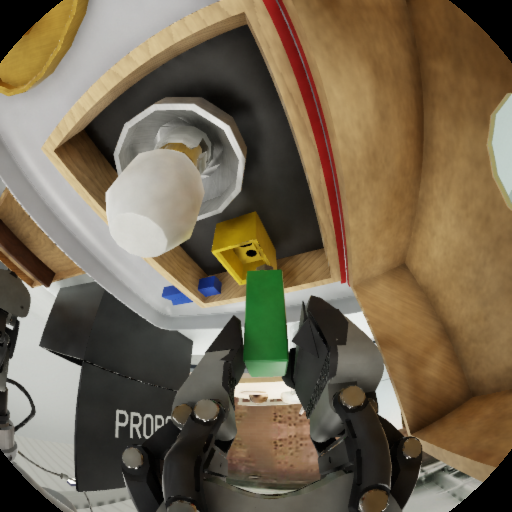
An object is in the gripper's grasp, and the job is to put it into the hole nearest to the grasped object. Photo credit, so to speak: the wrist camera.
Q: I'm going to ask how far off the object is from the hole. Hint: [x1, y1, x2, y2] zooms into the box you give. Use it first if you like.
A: [170, 220, 350, 400]
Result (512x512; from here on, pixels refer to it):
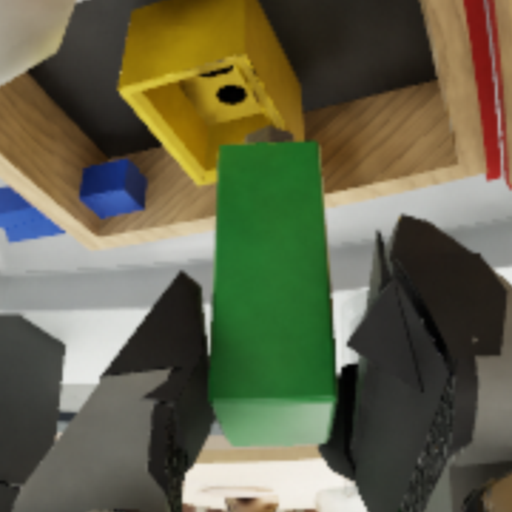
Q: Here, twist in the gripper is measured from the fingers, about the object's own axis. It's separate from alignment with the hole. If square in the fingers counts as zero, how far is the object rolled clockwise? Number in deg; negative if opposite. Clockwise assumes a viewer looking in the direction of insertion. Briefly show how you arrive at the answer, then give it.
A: Across its leading end, its midline runs from [247, 159] to [294, 157]
Square in the fingers, that would run from [246, 159] to [294, 157]
So it's rolled about 2° counterclockwise
Answer: -2
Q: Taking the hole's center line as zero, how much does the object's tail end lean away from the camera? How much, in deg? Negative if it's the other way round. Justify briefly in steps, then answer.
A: Leading end at [270, 158]
50 mm back along its center line: [275, 392]
If it were straight, that would be at [277, 397]
The difference has a component of 4.7 px toward the camera
At about 1.31 px/mm, that's 4.7 / 1.31 = 3.6 mm
Its tail end leans asin(3.6 / 50) = 4° that way, so its leading end points away from the camera
Answer: -4
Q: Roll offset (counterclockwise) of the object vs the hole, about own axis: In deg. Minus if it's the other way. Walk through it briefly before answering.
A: Across its leading end, its midline runs from [247, 159] to [294, 157]
Matched to the hole, that would run from [248, 163] to [293, 152]
So it's rolled about 17° clockwise
Answer: -17
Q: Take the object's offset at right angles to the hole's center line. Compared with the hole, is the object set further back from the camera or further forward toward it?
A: Further back
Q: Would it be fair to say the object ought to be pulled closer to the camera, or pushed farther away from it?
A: pulled
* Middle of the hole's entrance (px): [218, 129]
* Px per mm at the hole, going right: 4.8
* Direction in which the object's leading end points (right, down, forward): [0.01, -0.72, 0.69]
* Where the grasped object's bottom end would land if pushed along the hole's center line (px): [270, 139]
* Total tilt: 4 degrees
